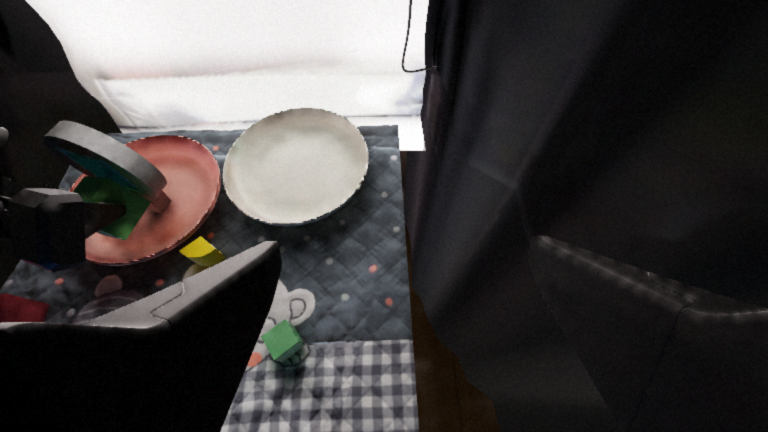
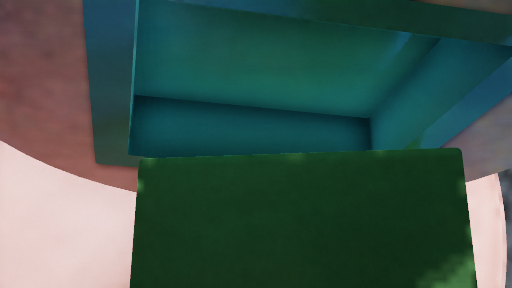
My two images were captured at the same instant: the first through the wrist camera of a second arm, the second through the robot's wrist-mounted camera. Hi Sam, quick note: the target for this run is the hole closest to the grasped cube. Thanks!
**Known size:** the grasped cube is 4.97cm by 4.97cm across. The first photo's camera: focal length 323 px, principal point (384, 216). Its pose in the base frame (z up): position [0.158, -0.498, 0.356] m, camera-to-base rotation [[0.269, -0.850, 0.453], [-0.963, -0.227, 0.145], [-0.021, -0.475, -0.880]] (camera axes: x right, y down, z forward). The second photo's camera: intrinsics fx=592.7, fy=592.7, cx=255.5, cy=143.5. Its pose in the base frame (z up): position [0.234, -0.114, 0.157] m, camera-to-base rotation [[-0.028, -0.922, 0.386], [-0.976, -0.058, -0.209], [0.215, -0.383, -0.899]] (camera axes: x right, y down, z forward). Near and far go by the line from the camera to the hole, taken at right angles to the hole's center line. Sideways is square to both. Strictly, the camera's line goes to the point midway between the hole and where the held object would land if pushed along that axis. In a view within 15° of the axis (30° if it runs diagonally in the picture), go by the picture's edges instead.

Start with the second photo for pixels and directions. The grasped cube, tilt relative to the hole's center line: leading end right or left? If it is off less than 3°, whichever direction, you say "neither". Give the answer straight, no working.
neither
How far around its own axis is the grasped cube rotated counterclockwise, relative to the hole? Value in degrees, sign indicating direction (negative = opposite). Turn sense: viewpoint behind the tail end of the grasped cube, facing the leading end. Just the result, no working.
20
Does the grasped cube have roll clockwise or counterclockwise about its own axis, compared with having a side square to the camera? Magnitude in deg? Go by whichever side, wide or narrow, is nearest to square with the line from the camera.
Counterclockwise, 3°
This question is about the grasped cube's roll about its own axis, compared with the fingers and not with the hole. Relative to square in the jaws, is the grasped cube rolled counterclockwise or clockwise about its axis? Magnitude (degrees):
Counterclockwise, 10°
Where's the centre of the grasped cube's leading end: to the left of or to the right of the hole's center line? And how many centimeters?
Right, 0.21 cm
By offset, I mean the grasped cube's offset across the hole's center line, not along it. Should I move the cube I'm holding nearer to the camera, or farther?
I should move it nearer.
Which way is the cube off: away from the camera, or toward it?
away
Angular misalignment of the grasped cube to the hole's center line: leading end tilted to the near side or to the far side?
Near side
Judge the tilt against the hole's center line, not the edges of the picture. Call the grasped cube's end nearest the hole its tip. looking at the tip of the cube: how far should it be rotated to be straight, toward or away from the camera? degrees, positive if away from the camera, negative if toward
+4°
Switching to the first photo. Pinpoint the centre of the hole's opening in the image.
(103, 172)
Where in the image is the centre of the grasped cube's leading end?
(118, 189)
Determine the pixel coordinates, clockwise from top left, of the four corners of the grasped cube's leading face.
(84, 175), (107, 177), (151, 202), (128, 199)
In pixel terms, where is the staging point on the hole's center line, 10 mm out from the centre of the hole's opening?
(96, 179)
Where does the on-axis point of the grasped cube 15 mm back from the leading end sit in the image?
(110, 200)
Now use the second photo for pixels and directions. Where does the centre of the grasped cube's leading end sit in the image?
(302, 192)
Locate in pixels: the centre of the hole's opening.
(288, 111)
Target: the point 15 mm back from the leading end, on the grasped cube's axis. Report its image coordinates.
(304, 271)
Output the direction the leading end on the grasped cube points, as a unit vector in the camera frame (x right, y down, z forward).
[0.00, -0.94, 0.33]
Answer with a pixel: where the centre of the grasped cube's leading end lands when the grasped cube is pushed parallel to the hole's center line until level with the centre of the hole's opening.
(301, 159)
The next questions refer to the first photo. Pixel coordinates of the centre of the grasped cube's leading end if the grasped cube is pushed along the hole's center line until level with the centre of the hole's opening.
(122, 184)
